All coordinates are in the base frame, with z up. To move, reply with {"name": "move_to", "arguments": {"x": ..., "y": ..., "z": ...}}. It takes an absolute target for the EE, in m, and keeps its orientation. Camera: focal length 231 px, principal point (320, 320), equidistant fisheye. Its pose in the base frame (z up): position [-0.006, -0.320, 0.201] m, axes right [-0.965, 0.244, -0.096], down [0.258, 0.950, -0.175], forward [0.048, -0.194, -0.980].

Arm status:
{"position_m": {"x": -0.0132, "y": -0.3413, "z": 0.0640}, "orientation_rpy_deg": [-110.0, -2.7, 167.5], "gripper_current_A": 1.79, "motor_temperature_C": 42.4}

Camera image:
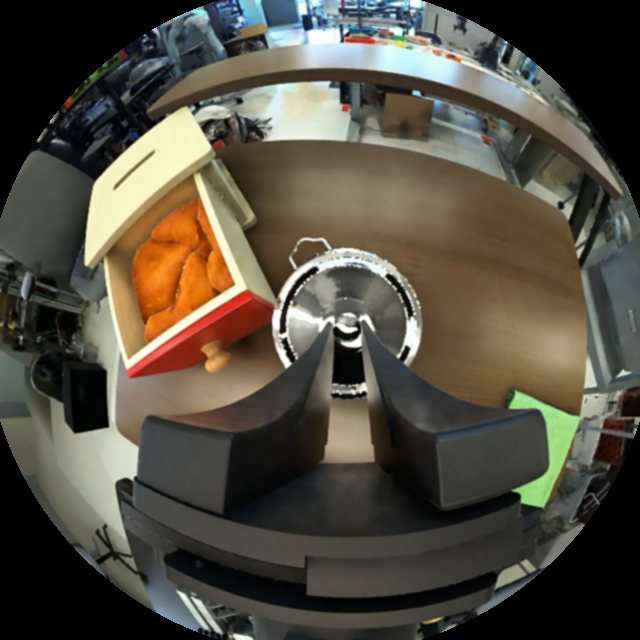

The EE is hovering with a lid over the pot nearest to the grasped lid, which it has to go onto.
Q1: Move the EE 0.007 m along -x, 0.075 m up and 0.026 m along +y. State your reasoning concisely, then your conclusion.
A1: Now at {"x": -0.0132, "y": -0.3413, "z": 0.0640}
Move by {"x": -0.0070, "y": 0.0260, "z": 0.0750}
x: -0.0132 - 0.0070 = -0.0202
y: -0.3413 + 0.0260 = -0.3153
z: 0.0640 + 0.0750 = 0.1390
Answer: {"name": "move_to", "arguments": {"x": -0.0202, "y": -0.3153, "z": 0.1390}}

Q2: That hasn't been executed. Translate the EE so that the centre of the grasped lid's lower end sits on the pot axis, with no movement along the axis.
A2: {"name": "move_to", "arguments": {"x": -0.0157, "y": -0.3593, "z": 0.0640}}
